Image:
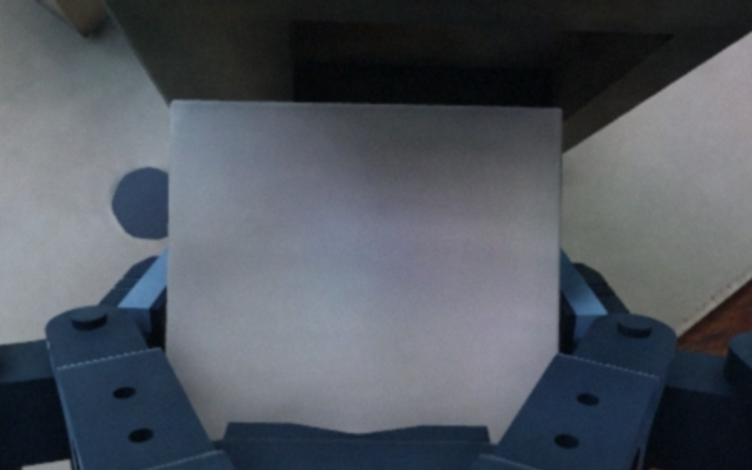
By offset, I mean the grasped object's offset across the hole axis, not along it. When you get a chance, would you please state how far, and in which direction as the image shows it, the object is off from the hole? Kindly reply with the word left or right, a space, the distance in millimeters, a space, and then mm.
left 15 mm
